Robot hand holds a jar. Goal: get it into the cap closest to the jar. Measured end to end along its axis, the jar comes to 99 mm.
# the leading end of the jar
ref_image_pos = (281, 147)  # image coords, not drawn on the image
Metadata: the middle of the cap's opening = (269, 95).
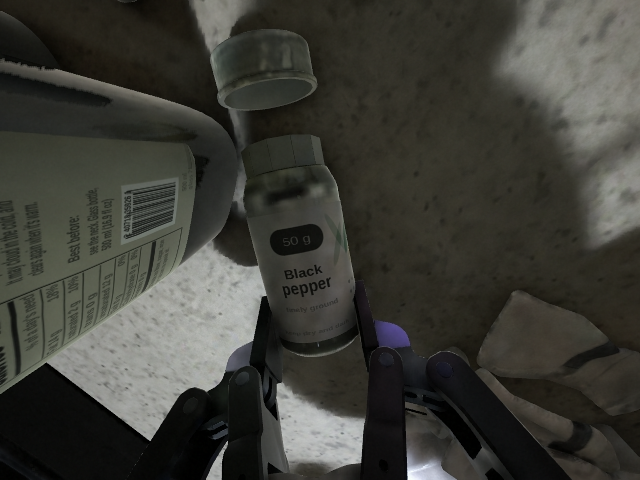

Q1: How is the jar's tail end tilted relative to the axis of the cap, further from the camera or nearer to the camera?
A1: nearer
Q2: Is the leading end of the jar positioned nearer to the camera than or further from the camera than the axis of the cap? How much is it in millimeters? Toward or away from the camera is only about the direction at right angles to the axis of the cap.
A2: 2.0 mm further
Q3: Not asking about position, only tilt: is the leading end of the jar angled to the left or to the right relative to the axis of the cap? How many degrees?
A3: 1° right
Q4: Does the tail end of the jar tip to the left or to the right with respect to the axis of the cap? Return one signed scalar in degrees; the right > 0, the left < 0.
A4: -1
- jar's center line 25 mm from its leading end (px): (292, 200)
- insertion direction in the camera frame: [-0.20, -0.94, -0.27]
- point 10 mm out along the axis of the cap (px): (274, 120)
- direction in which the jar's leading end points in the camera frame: [-0.19, -0.97, -0.15]
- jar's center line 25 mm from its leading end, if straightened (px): (293, 200)
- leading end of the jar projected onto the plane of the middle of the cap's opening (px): (269, 96)
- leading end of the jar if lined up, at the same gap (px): (281, 147)
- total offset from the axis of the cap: 2.0 mm
